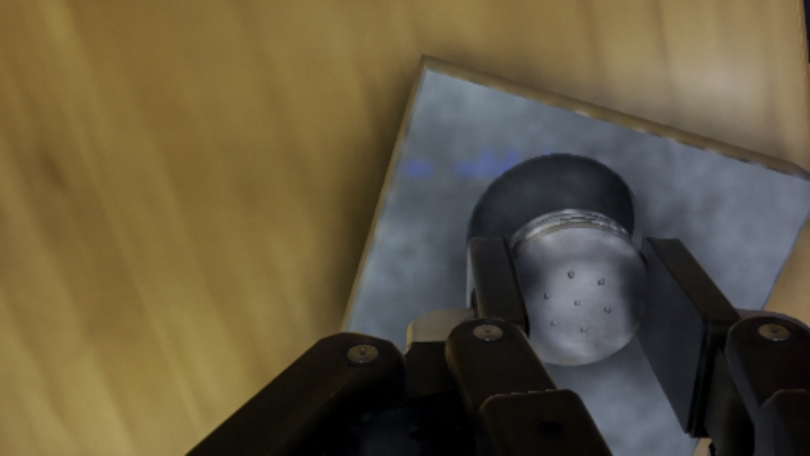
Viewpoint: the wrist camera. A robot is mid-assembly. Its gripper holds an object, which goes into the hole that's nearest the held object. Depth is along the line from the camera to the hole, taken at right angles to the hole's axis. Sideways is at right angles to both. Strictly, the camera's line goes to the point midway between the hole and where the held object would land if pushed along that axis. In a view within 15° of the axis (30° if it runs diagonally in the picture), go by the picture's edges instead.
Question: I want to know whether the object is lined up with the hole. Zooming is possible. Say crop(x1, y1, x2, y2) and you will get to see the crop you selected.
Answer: crop(310, 36, 730, 456)
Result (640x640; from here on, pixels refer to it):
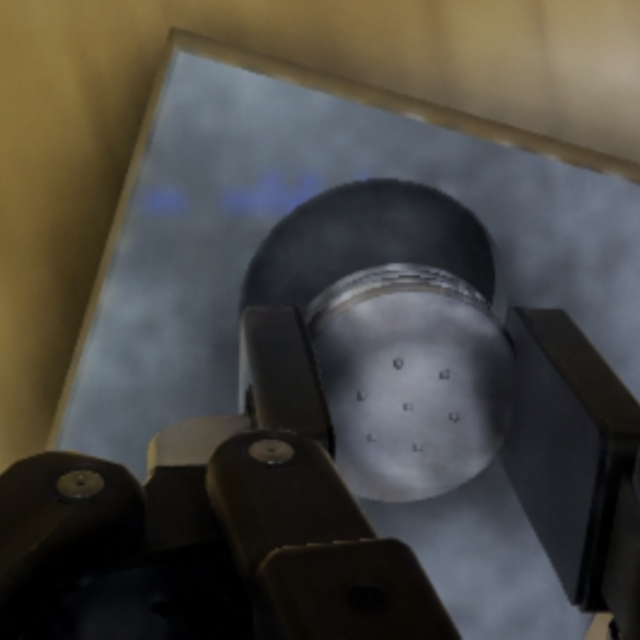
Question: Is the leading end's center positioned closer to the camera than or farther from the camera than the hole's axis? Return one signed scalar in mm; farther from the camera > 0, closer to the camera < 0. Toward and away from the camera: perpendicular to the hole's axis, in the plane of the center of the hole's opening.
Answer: 8
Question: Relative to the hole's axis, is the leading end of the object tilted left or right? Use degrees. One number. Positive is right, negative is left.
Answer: 0.8
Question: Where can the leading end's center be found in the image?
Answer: (393, 371)
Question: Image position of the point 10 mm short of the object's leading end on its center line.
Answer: (408, 404)
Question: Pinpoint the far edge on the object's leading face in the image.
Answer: (437, 462)
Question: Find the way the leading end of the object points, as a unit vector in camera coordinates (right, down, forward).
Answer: [0.00, -0.36, 0.93]
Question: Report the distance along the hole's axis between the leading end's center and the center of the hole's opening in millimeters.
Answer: 4 mm
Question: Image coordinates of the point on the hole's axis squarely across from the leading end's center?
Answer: (378, 320)
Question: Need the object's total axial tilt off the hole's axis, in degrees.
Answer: 0.9
